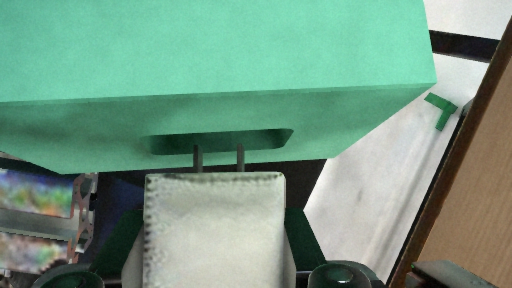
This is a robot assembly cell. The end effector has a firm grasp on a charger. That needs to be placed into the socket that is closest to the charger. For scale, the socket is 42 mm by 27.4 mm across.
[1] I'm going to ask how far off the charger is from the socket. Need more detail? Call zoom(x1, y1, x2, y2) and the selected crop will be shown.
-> zoom(80, 18, 350, 288)
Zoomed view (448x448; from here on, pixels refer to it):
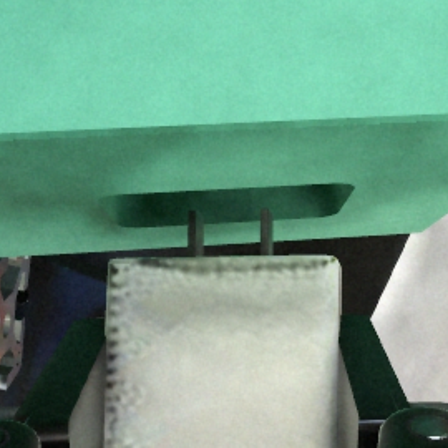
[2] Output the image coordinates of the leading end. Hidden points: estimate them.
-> (231, 211)
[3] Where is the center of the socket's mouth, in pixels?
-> (228, 207)
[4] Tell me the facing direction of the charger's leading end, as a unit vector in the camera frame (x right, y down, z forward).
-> [0.00, -0.99, 0.17]
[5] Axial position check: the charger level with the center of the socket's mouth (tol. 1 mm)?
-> yes
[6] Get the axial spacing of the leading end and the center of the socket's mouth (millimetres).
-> 1 mm
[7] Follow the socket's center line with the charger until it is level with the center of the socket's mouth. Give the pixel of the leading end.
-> (231, 207)
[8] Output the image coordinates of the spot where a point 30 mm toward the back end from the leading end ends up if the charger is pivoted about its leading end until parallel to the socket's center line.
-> (241, 386)
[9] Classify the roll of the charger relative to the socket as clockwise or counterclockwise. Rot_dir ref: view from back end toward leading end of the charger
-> counterclockwise
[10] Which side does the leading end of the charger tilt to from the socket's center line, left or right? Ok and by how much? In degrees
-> right, 4°
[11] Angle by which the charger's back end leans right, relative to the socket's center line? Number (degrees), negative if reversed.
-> -4
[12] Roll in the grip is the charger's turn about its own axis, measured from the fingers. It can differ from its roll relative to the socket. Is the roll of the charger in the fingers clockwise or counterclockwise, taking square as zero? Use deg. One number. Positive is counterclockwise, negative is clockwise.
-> 11
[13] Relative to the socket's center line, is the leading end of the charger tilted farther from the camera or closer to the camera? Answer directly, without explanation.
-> closer
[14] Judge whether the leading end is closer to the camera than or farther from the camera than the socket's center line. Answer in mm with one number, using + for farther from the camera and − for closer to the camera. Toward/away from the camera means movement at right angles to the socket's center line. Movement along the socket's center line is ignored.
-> 0
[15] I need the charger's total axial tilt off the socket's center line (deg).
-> 5°
